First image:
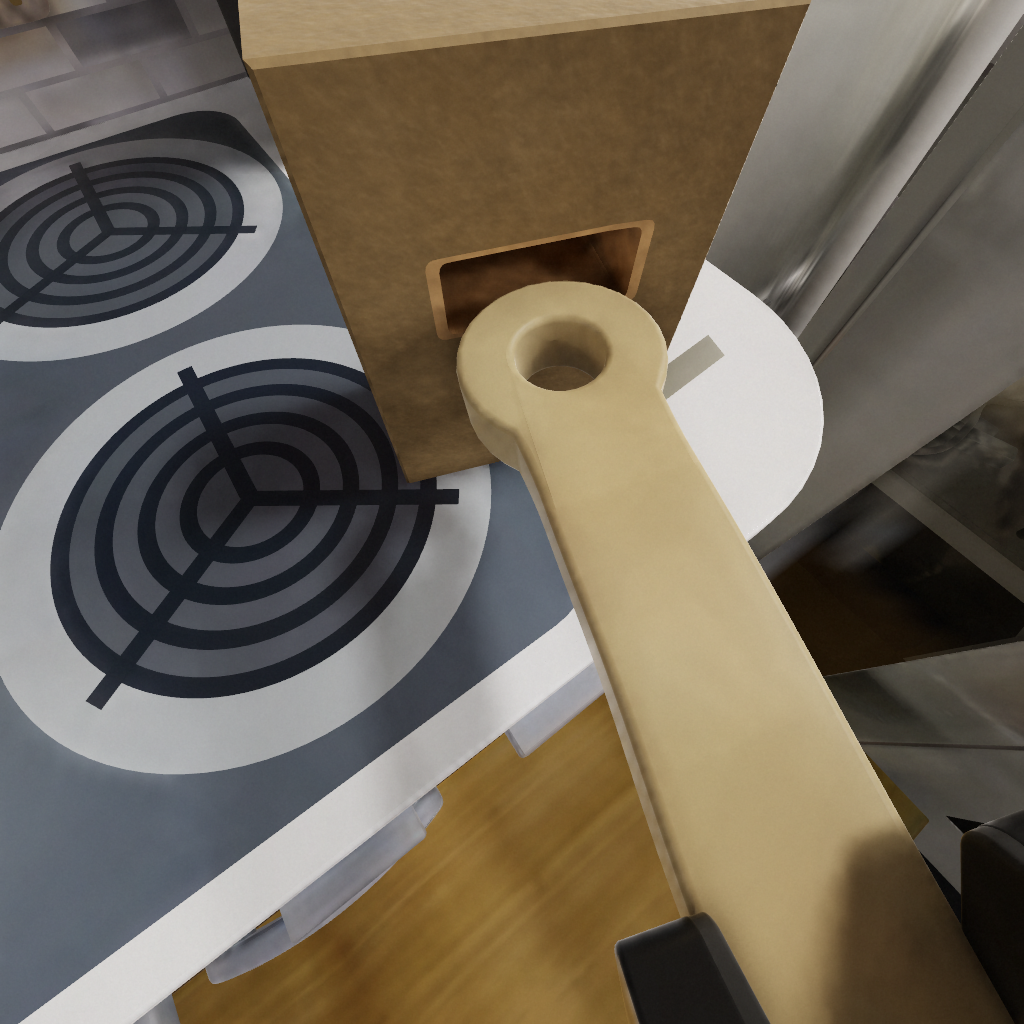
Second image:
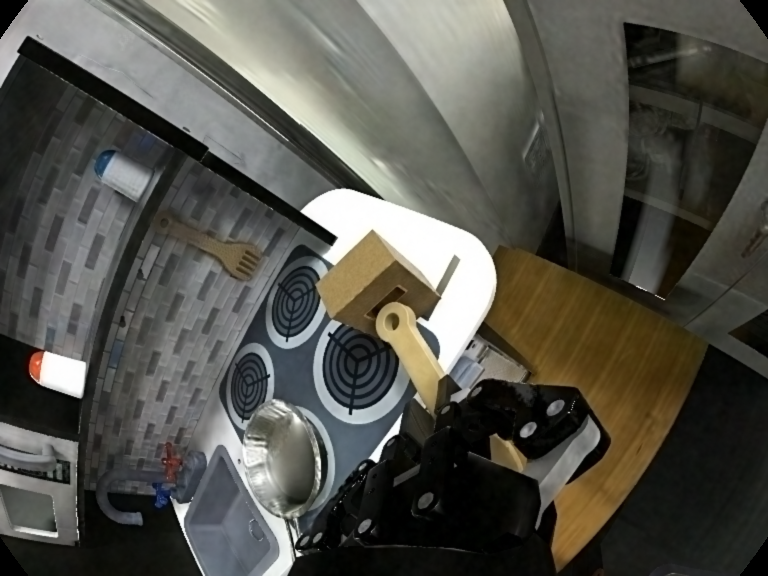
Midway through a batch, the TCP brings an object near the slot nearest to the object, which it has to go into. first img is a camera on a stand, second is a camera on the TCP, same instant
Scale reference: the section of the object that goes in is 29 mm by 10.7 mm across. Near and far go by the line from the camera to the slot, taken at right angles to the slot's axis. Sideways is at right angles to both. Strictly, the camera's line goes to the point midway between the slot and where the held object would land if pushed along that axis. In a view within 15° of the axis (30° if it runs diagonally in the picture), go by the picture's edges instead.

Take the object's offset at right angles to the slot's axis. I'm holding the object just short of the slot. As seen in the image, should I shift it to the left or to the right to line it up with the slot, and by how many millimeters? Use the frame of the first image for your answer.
To the right, 3.5 mm

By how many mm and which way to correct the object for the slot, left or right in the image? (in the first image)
3.5 mm right

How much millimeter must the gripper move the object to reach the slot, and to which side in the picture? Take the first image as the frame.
3.5 mm to the right

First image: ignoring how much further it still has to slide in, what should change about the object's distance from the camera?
make it closer

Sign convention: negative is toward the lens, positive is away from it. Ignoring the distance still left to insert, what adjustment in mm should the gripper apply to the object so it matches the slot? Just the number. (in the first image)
-1.7

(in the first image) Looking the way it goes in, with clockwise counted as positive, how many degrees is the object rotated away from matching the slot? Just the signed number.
-6

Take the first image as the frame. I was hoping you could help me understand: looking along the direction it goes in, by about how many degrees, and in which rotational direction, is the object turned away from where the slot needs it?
6° counterclockwise

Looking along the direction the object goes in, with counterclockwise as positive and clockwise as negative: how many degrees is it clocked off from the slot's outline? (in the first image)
6°

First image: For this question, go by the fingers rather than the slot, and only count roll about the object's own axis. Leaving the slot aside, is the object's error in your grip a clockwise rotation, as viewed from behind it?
No
